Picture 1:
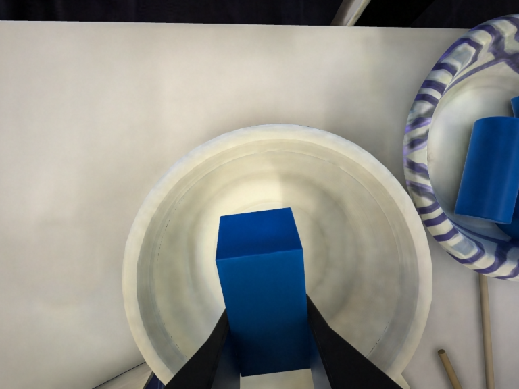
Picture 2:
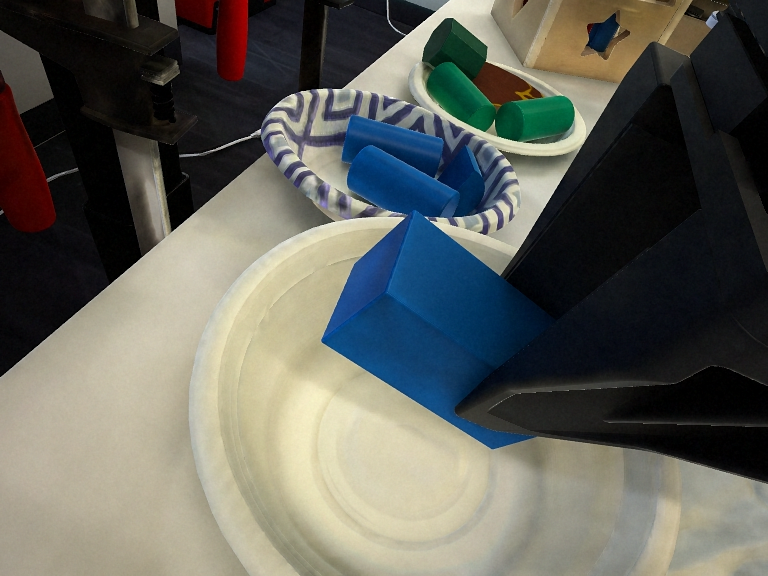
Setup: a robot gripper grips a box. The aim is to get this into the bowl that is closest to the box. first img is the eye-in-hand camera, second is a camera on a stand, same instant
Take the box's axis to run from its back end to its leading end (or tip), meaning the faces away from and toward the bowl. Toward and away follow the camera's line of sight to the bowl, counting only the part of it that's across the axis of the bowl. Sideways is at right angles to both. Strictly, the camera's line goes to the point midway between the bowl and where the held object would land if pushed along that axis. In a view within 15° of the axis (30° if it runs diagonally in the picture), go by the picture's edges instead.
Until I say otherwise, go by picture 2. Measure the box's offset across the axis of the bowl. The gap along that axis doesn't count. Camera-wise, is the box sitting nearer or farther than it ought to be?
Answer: nearer
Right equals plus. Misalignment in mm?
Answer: -9.8 mm
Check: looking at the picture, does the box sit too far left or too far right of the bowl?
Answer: Too far left
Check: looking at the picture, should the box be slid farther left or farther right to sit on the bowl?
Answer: Farther right
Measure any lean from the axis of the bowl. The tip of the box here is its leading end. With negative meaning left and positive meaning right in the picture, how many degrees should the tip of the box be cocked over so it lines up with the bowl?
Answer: 24°
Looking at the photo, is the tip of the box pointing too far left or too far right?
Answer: It's pointing too far left.
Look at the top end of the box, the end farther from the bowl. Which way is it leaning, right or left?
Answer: Right
